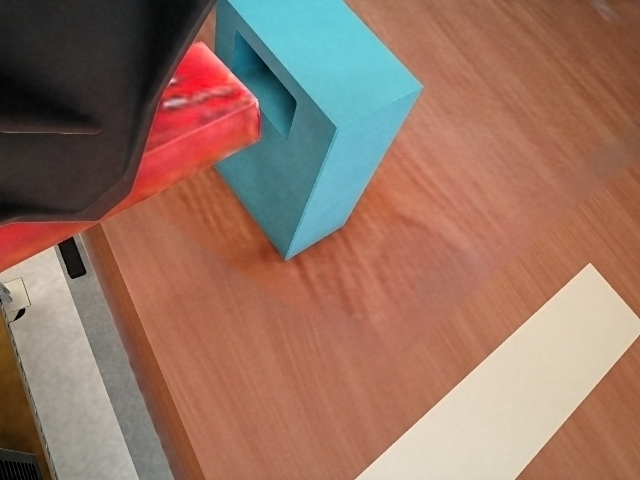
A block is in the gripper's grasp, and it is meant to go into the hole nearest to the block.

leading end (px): [232, 90]
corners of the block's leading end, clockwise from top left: [202, 38], [261, 98], [262, 141], [209, 83]
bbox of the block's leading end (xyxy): [202, 38, 262, 141]
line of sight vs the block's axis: 68.7°
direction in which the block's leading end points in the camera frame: [0.78, -0.50, 0.37]
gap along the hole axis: 8.9 mm
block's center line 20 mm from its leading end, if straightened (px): [166, 116]
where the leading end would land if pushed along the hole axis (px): [259, 79]
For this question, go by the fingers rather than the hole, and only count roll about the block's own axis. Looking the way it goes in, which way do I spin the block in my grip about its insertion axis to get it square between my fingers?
Clockwise
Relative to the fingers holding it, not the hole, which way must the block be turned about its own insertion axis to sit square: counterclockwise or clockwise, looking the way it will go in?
Clockwise
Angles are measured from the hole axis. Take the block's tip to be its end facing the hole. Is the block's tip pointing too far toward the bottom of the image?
No
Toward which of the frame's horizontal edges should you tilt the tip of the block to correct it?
Toward the bottom edge
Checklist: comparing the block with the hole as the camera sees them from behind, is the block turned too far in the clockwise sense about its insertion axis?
No
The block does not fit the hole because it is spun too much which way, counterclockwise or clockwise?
counterclockwise
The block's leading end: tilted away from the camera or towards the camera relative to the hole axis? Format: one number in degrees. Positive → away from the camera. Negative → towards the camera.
-3.4
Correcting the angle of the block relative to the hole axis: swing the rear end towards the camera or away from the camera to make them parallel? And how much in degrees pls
towards, 3.4°
